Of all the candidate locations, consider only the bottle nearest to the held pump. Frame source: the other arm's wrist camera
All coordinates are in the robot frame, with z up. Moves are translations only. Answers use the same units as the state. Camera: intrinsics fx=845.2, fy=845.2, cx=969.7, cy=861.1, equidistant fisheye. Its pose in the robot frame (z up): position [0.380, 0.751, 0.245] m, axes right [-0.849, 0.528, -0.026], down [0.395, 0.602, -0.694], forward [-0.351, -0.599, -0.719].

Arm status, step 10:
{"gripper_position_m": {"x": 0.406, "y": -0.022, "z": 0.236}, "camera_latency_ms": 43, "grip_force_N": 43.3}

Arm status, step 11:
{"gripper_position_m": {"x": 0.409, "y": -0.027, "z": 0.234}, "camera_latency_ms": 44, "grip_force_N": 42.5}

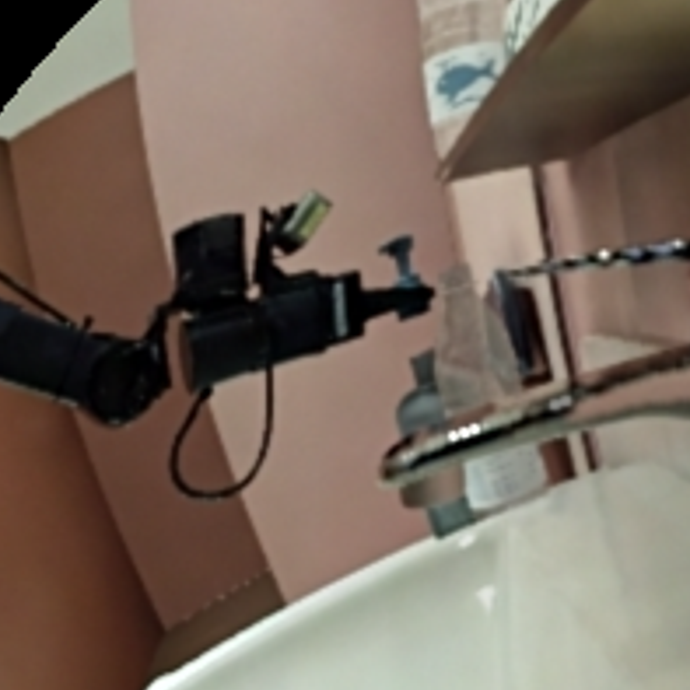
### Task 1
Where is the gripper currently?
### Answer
{"x": 0.409, "y": -0.027, "z": 0.234}
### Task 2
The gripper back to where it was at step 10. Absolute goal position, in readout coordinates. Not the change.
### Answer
{"x": 0.406, "y": -0.022, "z": 0.236}
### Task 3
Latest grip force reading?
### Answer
42.5 N
